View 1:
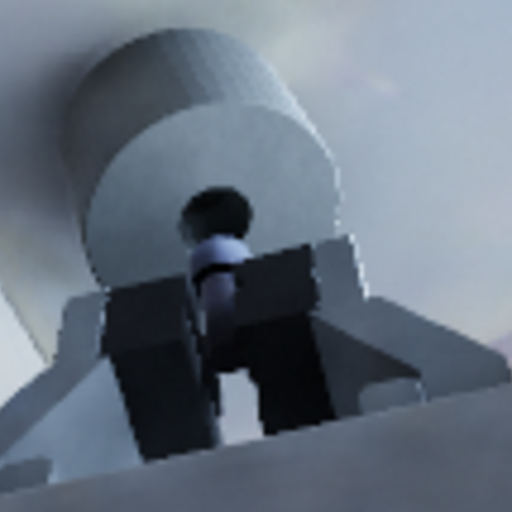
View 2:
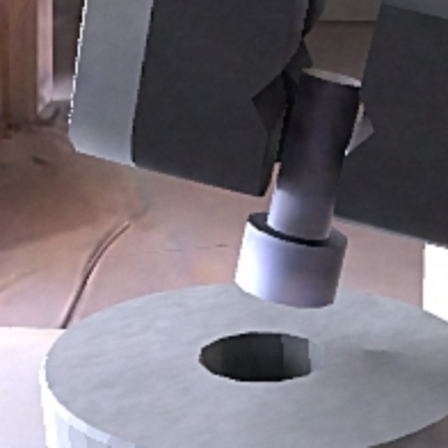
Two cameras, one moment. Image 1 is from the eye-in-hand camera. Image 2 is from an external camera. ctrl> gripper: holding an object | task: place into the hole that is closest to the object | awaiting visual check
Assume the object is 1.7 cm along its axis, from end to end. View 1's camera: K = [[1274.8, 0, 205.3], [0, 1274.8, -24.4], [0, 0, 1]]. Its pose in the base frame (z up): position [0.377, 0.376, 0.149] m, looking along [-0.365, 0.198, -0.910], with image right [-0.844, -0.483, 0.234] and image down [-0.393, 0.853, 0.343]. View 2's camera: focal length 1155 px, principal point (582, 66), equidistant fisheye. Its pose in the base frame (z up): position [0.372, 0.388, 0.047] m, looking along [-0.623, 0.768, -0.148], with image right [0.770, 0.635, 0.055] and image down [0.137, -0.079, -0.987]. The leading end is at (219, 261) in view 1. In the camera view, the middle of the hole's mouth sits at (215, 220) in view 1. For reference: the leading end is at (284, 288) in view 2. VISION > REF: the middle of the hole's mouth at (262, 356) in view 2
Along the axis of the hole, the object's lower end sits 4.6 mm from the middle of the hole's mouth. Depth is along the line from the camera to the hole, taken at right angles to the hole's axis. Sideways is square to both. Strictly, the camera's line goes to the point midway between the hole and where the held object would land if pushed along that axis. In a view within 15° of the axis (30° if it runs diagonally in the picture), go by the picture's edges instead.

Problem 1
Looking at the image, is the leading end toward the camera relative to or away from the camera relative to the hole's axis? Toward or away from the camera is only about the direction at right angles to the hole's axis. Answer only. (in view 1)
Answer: away
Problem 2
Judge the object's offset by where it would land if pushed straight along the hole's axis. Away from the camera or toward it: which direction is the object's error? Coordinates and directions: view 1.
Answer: Away from the camera.
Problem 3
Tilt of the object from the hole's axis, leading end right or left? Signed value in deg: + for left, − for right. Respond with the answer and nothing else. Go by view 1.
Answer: -12.4
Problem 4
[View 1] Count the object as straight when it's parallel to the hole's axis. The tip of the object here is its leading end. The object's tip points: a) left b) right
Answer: b
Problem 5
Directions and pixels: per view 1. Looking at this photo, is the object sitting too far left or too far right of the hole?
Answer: It's sitting too far left.
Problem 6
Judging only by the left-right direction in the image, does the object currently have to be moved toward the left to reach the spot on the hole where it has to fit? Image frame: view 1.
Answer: No
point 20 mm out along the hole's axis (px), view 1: (258, 311)
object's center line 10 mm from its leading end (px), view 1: (224, 316)
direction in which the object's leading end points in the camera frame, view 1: [-0.04, -0.45, 0.89]
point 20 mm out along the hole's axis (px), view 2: (258, 96)
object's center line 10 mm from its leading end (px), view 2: (312, 164)
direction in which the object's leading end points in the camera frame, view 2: [-0.26, 0.96, 0.07]
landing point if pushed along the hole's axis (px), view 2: (285, 342)
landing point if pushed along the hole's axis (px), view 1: (211, 242)
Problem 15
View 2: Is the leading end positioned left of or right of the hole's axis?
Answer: right
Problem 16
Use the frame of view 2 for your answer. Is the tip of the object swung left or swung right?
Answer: It's swung left.
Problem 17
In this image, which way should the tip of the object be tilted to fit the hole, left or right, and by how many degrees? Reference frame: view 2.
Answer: Right, 12.5 degrees
